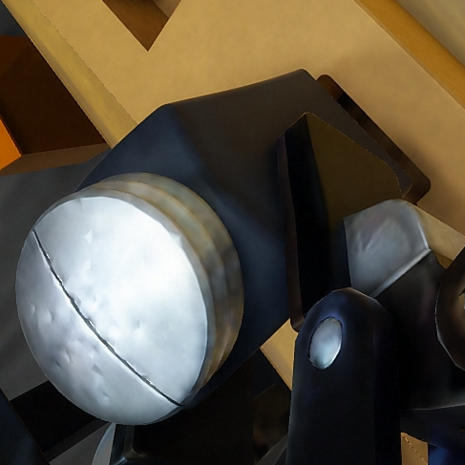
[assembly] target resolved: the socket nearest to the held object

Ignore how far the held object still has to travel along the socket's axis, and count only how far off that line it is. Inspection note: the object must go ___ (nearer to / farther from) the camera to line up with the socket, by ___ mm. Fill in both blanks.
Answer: Nearer to, 0.8 mm
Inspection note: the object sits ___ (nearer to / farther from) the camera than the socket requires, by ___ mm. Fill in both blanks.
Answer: Farther from, 0.8 mm
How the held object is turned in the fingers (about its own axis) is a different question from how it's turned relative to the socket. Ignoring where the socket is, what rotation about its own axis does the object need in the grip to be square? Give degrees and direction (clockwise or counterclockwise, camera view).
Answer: 4° clockwise
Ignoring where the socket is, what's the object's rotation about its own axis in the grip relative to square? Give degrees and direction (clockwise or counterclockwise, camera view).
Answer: 4° counterclockwise
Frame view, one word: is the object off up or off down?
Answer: up
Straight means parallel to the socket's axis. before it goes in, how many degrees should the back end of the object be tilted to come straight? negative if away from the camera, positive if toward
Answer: -3°
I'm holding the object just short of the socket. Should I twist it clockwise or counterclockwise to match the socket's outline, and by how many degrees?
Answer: Counterclockwise, 2 degrees.
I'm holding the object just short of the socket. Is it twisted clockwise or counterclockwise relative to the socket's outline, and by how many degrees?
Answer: Clockwise, 2 degrees.
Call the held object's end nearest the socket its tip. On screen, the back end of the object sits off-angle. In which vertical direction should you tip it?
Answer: Up
